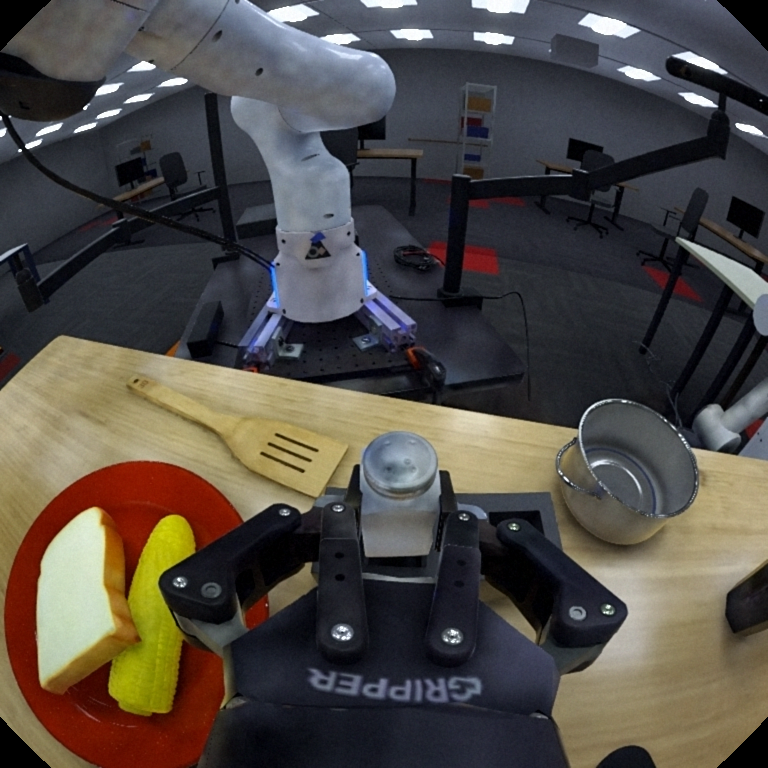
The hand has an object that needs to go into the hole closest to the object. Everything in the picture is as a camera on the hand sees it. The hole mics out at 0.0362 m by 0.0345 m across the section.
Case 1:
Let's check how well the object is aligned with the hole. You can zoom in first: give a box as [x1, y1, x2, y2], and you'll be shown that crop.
[280, 410, 490, 620]
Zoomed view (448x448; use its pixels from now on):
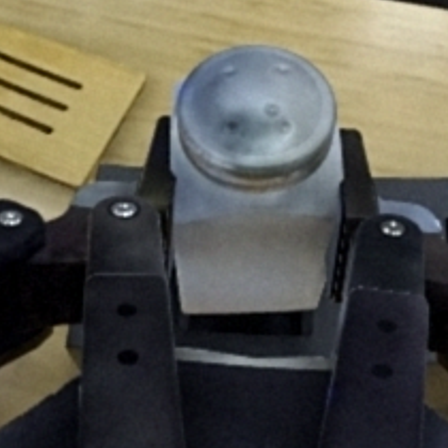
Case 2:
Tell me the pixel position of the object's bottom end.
x=247, y=251
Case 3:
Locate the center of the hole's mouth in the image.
x=248, y=272
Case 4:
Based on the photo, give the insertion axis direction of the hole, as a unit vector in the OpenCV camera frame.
[0.00, 0.75, 0.66]
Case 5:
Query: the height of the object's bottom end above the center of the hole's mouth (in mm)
8
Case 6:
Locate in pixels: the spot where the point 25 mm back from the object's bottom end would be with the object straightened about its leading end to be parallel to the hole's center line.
x=250, y=206
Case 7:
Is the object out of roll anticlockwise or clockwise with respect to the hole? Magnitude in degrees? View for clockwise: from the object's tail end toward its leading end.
5° anticlockwise
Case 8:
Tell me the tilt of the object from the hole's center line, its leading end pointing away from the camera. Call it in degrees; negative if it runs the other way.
0
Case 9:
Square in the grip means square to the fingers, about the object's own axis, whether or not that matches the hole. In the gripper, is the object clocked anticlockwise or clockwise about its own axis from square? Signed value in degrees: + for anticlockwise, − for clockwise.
6
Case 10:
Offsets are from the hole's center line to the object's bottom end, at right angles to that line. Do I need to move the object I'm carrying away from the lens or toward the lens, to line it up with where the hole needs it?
I need to move it toward the lens.
